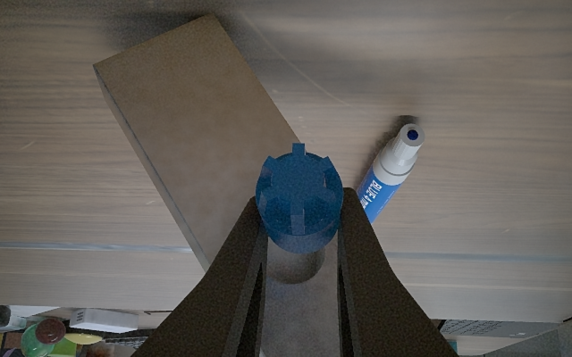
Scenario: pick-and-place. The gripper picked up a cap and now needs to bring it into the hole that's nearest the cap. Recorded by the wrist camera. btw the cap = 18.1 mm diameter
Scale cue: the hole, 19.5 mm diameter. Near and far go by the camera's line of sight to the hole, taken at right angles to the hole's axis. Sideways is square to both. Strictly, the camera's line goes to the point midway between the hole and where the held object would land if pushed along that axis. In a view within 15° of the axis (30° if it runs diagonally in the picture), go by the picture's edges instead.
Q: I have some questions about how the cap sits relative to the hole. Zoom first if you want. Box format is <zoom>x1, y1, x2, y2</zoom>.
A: <zoom>190, 100, 380, 290</zoom>
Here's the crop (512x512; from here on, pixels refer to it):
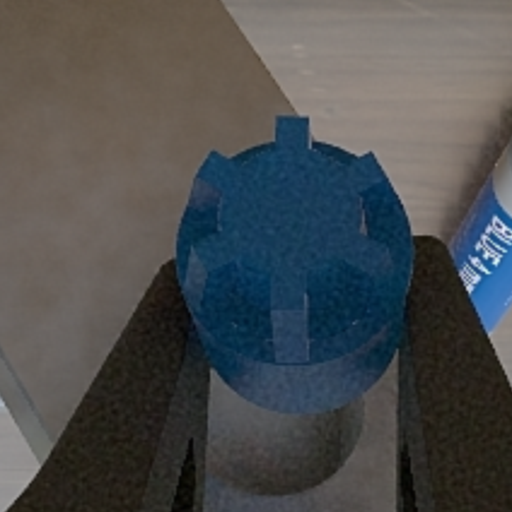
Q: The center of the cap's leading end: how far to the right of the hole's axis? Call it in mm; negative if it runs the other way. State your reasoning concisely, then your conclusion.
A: Leading end at (300, 315), hole at (270, 402)
Gap along the axis ≈ 27.6 mm
Pushed straight in, it lands at (268, 400)
Its miss has a component of 3.0 px to the left
Scale that way ≈ 9.76 px/mm
Offset = 3.0 / 9.76 = 0.3 mm
Final answer: -0.3
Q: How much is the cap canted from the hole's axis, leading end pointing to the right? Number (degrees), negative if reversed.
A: 7
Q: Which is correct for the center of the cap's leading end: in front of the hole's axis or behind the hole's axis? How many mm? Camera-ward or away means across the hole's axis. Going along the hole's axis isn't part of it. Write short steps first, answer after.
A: Leading end at (300, 315), hole at (270, 402)
Gap along the axis ≈ 27.6 mm
Pushed straight in, it lands at (268, 400)
Its miss has a component of 1.1 px away from the viewer
Scale that way ≈ 9.36 px/mm
Offset = 1.1 / 9.36 = 0.1 mm
Final answer: behind, 0.1 mm
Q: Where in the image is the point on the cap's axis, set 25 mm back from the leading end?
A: (291, 227)
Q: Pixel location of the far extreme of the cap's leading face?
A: (334, 224)
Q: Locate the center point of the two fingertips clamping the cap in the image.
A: (303, 291)
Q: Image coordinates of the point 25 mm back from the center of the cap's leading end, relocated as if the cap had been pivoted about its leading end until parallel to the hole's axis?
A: (341, 209)
